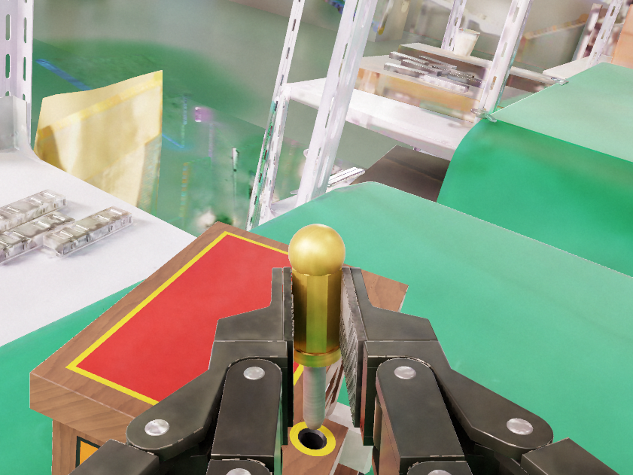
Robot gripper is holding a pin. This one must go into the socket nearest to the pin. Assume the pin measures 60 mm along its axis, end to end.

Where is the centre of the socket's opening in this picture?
(312, 438)
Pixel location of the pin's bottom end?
(313, 425)
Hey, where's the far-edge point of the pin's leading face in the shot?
(315, 419)
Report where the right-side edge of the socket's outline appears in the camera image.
(325, 442)
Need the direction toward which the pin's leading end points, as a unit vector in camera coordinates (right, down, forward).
[0.02, 0.91, 0.41]
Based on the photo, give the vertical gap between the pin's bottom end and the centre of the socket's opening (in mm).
3.0 mm
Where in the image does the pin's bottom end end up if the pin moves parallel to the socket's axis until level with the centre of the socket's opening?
(311, 433)
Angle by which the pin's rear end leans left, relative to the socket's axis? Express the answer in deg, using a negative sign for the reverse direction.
11.0
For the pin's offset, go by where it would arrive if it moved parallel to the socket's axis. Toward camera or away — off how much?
1.7 mm away from the camera.
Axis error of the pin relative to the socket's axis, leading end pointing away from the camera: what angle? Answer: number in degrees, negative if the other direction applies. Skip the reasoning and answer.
-0.9
